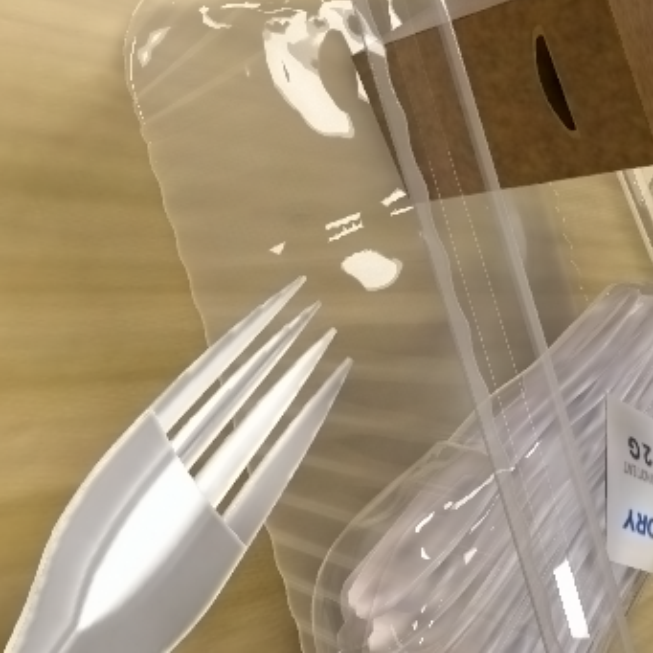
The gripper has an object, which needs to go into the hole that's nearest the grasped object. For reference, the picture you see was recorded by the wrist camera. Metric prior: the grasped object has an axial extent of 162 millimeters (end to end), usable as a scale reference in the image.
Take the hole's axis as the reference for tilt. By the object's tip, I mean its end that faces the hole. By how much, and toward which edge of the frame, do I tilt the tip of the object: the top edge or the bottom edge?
6.3° toward the bottom edge
